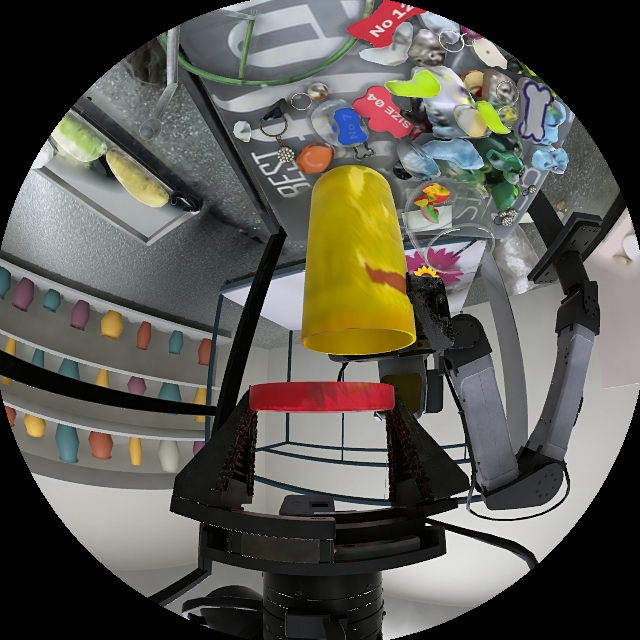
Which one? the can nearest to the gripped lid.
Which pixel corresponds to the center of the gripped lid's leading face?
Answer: (322, 392)
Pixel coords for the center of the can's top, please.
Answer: (358, 344)
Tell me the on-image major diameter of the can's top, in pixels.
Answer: 115 px
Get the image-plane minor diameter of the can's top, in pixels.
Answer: 27 px
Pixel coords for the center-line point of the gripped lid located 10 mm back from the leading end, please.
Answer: (322, 407)
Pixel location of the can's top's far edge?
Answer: (355, 354)
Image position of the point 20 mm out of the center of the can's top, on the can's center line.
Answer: (359, 372)
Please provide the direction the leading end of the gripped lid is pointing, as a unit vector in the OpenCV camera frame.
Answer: [0.00, -0.91, 0.41]
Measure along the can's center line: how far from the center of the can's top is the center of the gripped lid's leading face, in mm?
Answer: 34.1 mm
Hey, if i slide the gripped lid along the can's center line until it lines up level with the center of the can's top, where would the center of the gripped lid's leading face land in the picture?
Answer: (322, 339)
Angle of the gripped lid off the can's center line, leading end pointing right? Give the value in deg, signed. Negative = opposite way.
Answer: -1.4
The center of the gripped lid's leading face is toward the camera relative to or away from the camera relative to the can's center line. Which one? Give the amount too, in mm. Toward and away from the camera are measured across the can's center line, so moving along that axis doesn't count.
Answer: Can't tell exactly from this view: somewhere between 25.0 mm toward and 12.0 mm toward. I'd look again from closer, or from another side.
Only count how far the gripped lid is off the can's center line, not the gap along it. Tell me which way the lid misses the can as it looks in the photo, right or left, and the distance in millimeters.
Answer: Left, 24.3 millimeters
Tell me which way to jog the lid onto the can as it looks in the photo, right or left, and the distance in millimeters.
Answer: Right, 24.3 millimeters
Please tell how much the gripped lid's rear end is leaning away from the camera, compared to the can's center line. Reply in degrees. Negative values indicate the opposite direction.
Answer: -5.0
